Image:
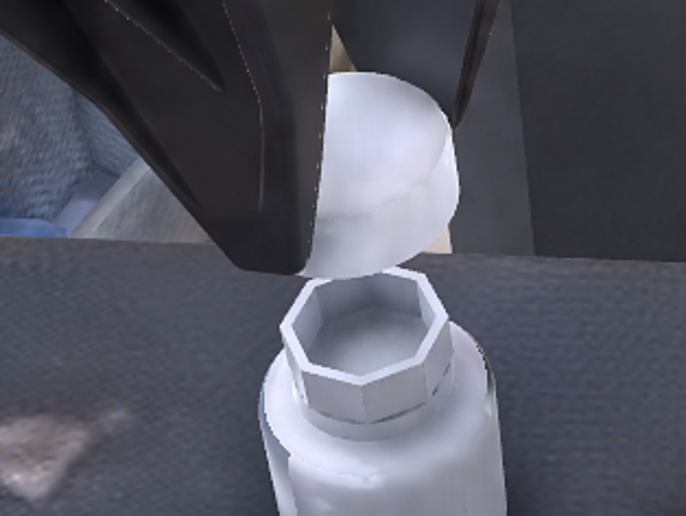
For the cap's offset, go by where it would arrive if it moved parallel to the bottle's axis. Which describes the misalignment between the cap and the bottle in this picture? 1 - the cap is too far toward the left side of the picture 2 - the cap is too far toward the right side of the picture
2
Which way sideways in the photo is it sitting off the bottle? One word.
right
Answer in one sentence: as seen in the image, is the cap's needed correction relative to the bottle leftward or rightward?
Its needed correction is leftward.
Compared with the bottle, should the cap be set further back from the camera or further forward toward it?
Further back
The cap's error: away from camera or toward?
Toward the camera.
